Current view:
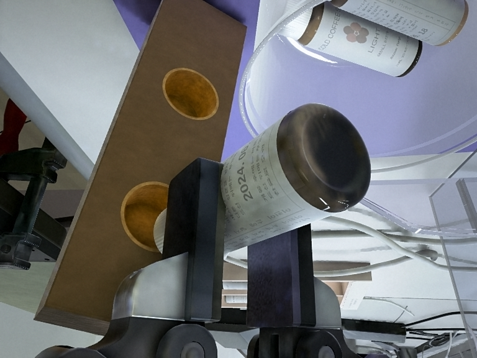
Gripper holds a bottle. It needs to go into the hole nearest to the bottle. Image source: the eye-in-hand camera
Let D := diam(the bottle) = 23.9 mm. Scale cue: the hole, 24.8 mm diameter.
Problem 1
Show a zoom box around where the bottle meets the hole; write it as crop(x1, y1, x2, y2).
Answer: crop(50, 70, 320, 340)
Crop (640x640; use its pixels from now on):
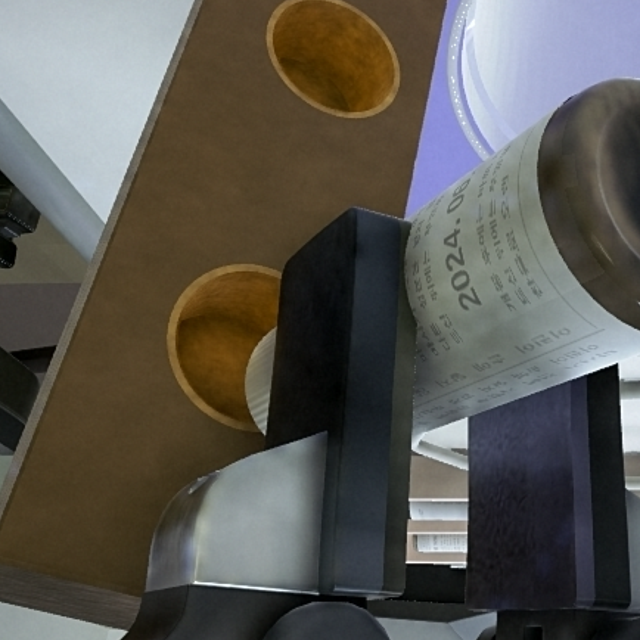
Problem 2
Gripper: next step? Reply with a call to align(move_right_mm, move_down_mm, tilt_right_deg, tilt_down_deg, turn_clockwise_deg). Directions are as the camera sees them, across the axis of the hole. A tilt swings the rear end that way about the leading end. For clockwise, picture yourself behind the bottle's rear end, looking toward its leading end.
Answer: align(-7.6, -7.1, -2, -4, 0)
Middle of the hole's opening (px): (256, 345)
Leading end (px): (309, 389)
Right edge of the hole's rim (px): (330, 359)
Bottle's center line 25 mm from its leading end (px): (387, 347)
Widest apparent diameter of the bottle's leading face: 139 px
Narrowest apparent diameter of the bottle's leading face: 126 px
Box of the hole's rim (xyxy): [175, 271, 330, 424]
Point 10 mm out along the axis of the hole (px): (279, 322)
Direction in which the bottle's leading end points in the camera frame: [-0.52, 0.33, 0.79]
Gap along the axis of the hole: 4.2 mm
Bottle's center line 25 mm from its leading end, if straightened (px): (382, 333)
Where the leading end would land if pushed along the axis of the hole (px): (299, 397)
